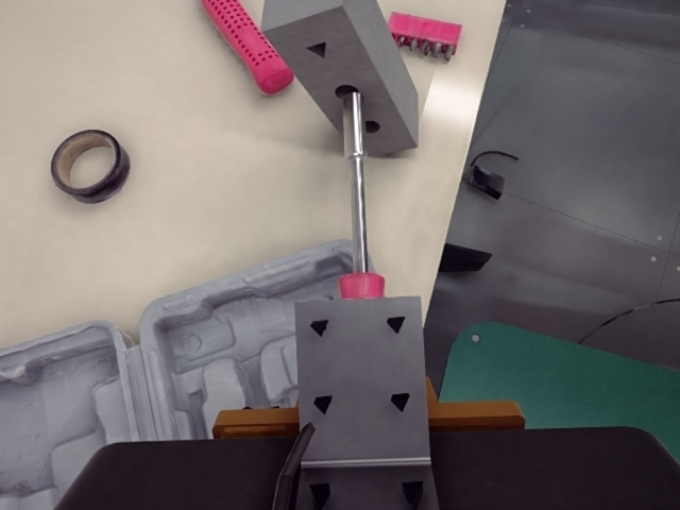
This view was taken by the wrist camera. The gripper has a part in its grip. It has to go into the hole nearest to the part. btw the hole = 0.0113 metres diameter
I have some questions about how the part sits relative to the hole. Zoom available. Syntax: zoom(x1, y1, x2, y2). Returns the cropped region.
zoom(300, 80, 410, 190)
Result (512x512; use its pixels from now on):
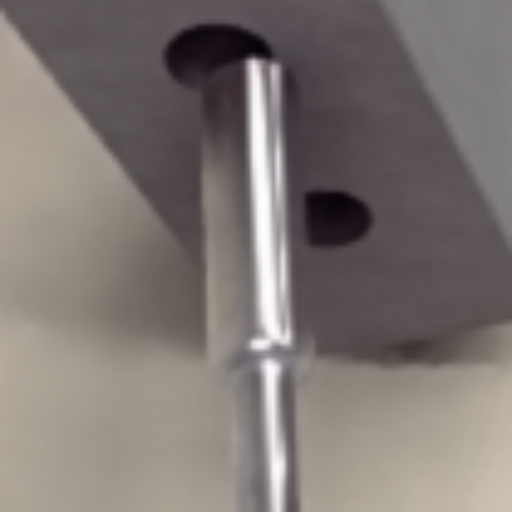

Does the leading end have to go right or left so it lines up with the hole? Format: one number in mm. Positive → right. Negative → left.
-3.3

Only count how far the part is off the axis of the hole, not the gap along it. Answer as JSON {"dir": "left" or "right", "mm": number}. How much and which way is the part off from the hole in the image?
{"dir": "right", "mm": 3.3}

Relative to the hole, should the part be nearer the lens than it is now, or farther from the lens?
Nearer

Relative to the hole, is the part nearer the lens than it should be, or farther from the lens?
Farther

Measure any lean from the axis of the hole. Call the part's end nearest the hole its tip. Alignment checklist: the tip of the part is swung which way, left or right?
left

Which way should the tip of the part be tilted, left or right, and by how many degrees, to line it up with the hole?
Right, 5 degrees
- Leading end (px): (249, 89)
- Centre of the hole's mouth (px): (219, 60)
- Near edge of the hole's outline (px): (220, 23)
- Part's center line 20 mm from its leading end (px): (257, 257)
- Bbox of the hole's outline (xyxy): [163, 23, 274, 95]
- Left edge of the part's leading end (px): (200, 90)
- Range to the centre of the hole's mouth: 23.5 cm
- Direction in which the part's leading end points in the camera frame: [-0.03, -0.94, 0.33]
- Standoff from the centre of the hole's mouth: 2.2 mm
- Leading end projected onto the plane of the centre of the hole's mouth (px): (250, 71)
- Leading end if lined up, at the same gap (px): (218, 78)
